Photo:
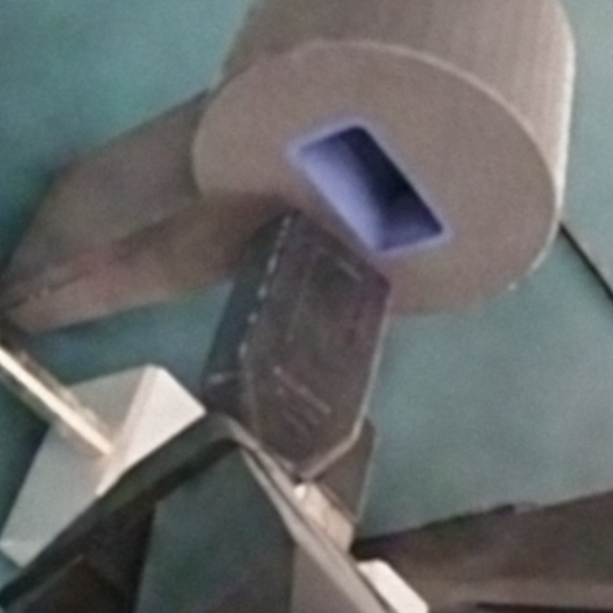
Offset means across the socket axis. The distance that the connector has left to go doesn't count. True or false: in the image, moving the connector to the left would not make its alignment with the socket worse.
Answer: False

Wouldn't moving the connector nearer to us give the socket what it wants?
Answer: Yes

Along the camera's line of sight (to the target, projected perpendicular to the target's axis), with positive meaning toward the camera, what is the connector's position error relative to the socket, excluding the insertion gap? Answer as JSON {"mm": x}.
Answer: {"mm": -11.0}

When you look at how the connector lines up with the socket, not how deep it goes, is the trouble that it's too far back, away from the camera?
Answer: Yes

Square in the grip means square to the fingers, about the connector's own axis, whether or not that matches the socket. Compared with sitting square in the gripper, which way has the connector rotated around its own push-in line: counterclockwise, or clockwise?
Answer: It has rotated counterclockwise, by 6.9 degrees.

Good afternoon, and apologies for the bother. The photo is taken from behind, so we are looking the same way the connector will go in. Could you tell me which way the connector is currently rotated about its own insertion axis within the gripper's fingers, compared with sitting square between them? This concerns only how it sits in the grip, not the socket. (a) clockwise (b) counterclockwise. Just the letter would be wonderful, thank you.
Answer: b

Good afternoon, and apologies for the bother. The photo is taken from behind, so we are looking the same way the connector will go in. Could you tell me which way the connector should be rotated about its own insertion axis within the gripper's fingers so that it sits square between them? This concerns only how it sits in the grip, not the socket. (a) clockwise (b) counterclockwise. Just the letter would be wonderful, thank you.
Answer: a

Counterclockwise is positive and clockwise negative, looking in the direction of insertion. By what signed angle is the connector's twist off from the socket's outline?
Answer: +13.0°
